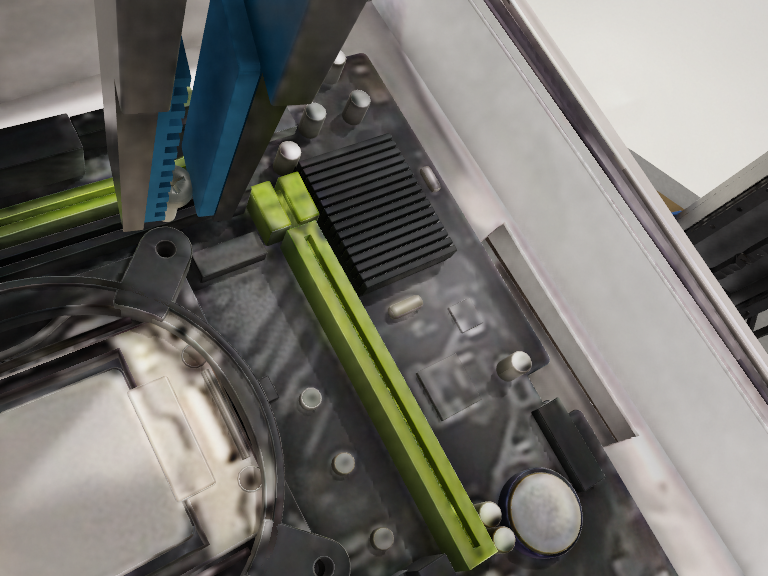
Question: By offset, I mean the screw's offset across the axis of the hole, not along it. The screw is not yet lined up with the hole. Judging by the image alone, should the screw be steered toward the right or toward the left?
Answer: Toward the right
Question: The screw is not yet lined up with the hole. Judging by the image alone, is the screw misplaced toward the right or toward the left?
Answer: Toward the left
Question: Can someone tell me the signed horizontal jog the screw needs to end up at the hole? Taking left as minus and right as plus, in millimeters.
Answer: +0.8 mm
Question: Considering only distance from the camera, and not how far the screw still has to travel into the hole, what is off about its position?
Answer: It is too close to the camera
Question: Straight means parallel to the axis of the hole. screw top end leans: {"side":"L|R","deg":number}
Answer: {"side":"R","deg":1.9}
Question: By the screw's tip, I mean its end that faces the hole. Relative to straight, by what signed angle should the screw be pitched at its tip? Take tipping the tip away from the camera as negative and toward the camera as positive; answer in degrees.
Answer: +3.7°
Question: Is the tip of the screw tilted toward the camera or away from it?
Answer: away
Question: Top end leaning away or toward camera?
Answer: toward
